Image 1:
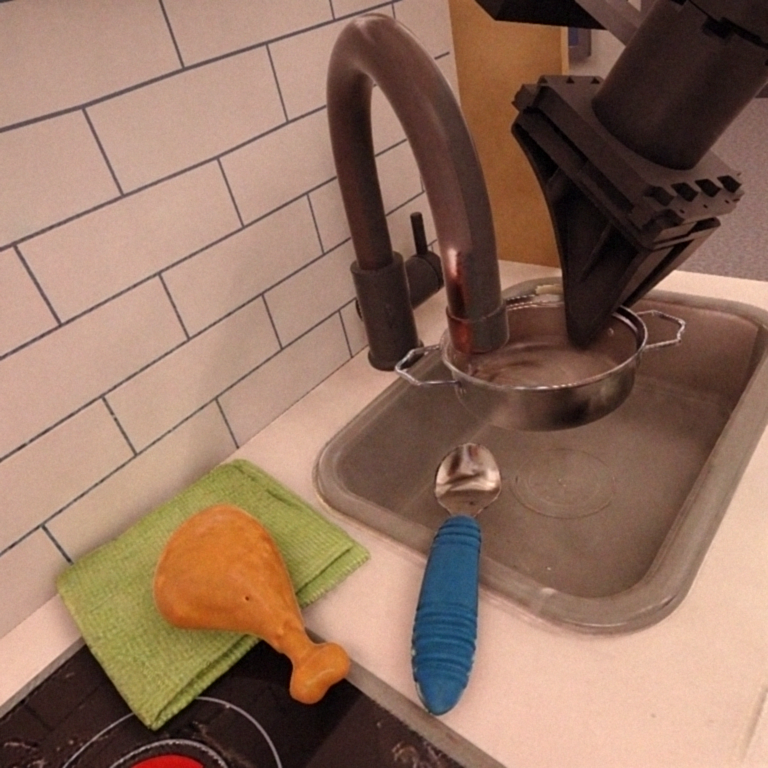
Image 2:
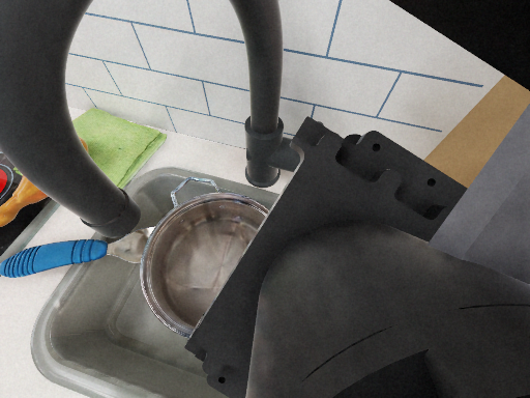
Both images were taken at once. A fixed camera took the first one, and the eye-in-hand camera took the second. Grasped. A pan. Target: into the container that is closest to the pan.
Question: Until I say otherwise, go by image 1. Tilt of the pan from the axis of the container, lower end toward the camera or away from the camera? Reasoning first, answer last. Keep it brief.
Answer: If it were straight, the pan would be seen about 53° from end-on
It's seen about 58° from end-on
Its top leans 58 - 53 = 5° away from the camera, so its lower end points toward the camera
Answer: Toward
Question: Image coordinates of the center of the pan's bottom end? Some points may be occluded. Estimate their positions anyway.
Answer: (541, 386)
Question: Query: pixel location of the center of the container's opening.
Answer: (558, 391)
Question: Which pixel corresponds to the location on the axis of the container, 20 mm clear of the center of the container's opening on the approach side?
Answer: (557, 360)
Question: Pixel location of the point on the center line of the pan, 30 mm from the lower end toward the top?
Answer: (538, 336)
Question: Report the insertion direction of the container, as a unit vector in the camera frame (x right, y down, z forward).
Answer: [0.20, 0.80, 0.56]
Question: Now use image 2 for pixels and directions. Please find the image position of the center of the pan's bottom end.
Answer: (222, 266)
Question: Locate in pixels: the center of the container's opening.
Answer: (224, 278)
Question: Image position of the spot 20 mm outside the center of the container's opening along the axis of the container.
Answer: (220, 272)
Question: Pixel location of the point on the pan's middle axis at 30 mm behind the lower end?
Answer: (219, 255)
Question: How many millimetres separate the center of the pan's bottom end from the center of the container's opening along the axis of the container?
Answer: 3.6 mm
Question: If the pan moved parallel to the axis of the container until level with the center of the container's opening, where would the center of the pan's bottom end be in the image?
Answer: (222, 267)
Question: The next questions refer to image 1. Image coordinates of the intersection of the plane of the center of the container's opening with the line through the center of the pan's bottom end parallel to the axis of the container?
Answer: (542, 392)
